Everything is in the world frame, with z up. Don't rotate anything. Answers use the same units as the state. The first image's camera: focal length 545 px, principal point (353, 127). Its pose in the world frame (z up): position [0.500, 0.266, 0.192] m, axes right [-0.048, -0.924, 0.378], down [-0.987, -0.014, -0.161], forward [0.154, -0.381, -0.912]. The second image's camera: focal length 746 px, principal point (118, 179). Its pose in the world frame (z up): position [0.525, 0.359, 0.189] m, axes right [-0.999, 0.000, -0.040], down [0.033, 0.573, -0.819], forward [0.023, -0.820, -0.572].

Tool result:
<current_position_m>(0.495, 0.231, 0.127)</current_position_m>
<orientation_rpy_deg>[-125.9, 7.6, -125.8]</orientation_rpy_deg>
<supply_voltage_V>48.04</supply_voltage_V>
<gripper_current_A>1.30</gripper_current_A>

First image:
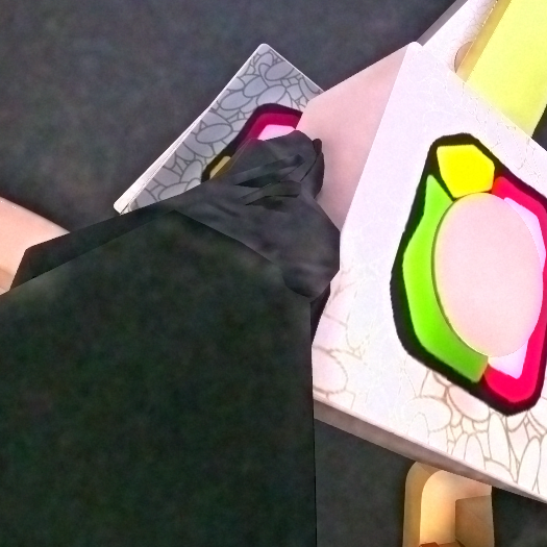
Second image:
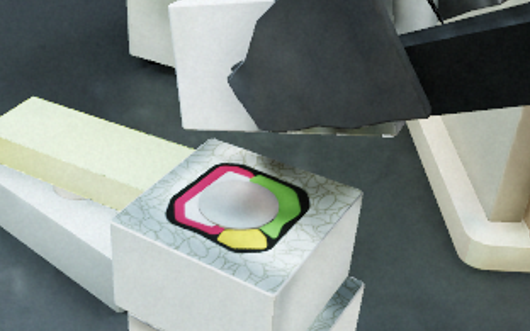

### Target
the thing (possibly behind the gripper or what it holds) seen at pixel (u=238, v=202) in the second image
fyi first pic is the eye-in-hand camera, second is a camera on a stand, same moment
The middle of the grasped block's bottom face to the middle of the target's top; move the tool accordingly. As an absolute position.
(0.509, 0.236, 0.108)
